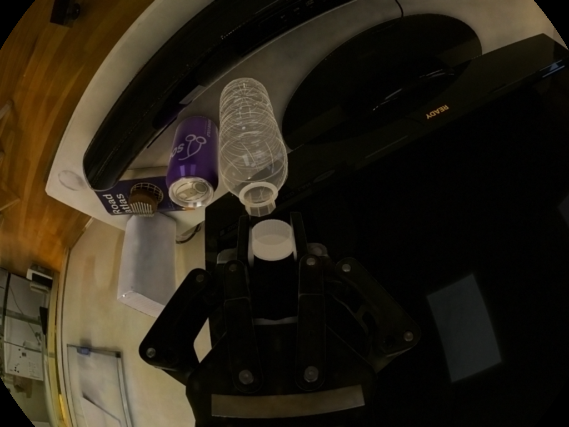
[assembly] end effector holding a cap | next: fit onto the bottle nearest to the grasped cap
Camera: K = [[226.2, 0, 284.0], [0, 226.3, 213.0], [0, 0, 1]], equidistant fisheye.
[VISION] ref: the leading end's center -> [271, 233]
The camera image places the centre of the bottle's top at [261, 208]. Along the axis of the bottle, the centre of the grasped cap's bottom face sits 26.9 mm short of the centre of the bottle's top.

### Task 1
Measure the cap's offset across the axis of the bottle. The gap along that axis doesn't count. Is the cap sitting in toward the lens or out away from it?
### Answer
in
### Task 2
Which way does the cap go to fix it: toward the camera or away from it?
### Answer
Away from the camera, 6.5 mm.
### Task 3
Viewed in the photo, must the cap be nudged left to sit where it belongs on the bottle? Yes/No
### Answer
Yes
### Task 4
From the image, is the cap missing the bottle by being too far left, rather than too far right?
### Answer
No
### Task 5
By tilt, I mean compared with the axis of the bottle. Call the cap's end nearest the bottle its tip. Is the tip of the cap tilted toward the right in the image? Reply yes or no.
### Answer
yes
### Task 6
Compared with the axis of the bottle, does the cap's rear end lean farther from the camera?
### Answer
no
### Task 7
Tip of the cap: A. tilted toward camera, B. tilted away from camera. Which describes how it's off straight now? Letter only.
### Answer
B
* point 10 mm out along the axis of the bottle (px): [262, 219]
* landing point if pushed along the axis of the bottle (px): [265, 202]
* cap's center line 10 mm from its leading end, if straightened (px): [274, 246]
